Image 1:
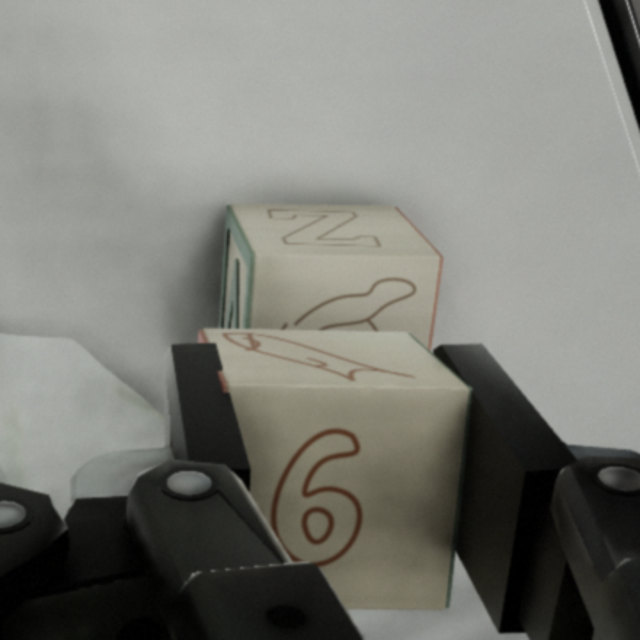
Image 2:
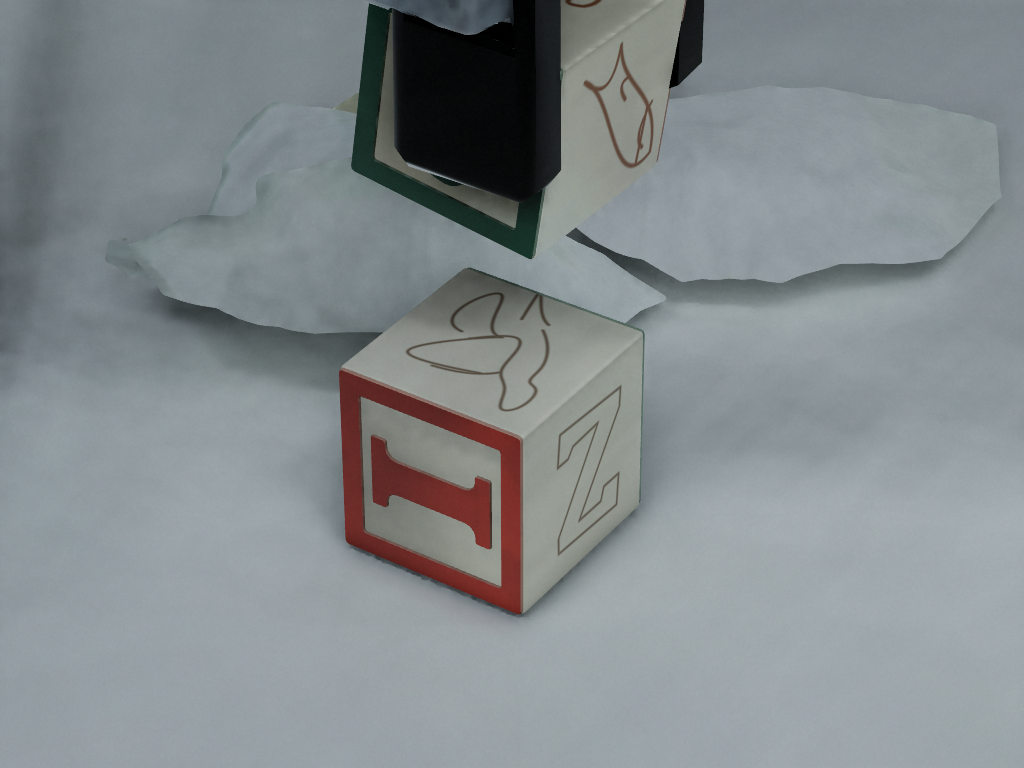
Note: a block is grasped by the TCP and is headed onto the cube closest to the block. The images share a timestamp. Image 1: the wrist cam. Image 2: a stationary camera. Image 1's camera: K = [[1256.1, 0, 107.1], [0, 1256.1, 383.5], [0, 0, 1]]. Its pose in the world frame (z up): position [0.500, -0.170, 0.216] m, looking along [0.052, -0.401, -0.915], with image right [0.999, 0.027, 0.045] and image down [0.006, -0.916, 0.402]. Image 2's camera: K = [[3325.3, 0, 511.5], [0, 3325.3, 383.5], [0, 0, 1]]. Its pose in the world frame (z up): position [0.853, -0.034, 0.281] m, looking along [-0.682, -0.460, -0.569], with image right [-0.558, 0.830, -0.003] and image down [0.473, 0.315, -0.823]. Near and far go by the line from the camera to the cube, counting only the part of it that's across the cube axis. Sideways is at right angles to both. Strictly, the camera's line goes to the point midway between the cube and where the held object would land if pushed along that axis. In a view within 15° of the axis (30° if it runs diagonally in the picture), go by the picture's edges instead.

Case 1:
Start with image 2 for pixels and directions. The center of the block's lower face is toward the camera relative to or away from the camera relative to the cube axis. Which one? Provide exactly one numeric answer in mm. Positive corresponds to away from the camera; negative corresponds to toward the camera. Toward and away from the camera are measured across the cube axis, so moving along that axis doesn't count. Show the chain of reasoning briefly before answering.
Image 2: leading end at (505, 167), cube at (492, 348)
Image 1: leading end at (297, 427), cube at (339, 343)
Let g be the gap along the axis, d the offset away from image 2's camera, and s the offset to the right in image 2
s ≈ 1.8 mm
In image 2 it looks 24.1 mm out along the axis: 0.83 g + 0.56 d = 24.1
In image 1 it looks -11.2 mm across the axis (right is positive): -1.0 d - 0.03 s = -11.2
Solving: g = 21.5 mm, d = 11.1 mm
=> 11.1
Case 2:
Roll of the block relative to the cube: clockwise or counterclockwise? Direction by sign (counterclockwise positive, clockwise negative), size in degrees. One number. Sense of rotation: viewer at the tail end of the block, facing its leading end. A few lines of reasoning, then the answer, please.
Across its leading end, its midline runs from (416, 123) to (597, 212)
Matched to the cube, that would run from (415, 123) to (597, 212)
So it's rolled about 0°
=> 0
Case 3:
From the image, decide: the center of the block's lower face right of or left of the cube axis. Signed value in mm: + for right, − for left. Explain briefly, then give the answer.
Leading end at (505, 167), cube at (492, 348)
Gap along the axis ≈ 21.6 mm
Pushed straight on, it lands at (506, 302)
Its miss has a component of 13.5 px right
Scale that way ≈ 7.35 px/mm
Offset = 13.5 / 7.35 = 1.8 mm
=> 1.8
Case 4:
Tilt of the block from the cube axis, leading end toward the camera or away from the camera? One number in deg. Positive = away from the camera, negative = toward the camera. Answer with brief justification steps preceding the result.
If it were straight, the block would be seen about 59° from end-on
It's seen about 56° from end-on
Its tail end leans 59 - 56 = 3° toward the camera, so its leading end points away from the camera
=> 3
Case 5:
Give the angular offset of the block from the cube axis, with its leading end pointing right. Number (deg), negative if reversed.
-7
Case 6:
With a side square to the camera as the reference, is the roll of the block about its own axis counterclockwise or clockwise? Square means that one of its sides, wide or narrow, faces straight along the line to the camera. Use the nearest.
clockwise
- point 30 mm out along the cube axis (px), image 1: (385, 423)
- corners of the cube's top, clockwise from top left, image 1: (250, 253), (445, 255), (421, 427), (237, 426)
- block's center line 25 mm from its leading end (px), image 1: (332, 488)
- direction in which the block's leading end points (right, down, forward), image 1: [-0.03, -0.27, 0.96]
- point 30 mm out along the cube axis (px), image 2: (491, 156)
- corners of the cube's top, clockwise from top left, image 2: (335, 367), (466, 263), (647, 329), (521, 439)
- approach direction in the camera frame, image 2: [0.00, 0.82, 0.57]
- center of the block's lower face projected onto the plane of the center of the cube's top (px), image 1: (273, 370)
